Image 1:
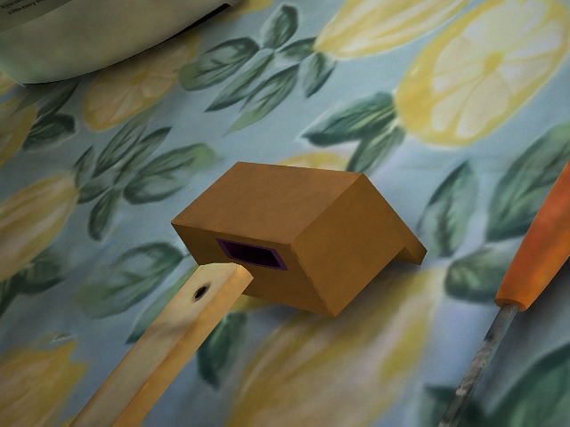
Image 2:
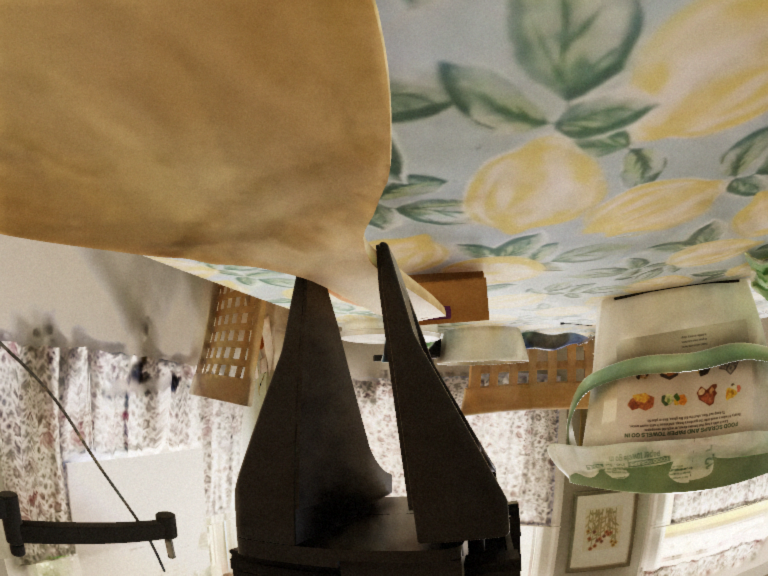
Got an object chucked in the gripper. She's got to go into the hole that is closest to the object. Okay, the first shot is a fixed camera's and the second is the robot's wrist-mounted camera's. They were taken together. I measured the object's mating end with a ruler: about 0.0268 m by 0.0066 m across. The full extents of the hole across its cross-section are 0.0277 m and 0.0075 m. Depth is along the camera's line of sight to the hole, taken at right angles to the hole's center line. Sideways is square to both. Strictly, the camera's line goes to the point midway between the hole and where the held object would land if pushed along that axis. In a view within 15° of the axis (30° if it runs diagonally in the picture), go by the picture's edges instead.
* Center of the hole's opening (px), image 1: (251, 254)
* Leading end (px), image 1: (229, 268)
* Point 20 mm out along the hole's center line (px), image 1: (207, 296)
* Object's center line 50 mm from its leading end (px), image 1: (129, 392)
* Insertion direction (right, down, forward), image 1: [0.67, -0.63, 0.41]
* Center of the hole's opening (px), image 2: (425, 313)
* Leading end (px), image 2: (427, 315)
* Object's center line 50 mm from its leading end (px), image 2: (412, 308)
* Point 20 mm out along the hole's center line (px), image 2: (422, 314)
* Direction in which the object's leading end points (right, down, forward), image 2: [0.27, 0.15, 0.95]
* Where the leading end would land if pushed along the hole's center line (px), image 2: (428, 314)
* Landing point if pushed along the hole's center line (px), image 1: (247, 251)
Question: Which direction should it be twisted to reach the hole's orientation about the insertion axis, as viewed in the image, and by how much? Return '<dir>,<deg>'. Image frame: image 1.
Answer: clockwise,7
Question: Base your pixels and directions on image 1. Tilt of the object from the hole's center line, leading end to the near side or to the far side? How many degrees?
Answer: 0 degrees
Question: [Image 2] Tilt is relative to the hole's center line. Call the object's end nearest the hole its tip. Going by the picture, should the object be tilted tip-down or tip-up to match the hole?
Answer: tip-up
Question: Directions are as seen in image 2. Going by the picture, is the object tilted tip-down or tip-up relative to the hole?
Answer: tip-down
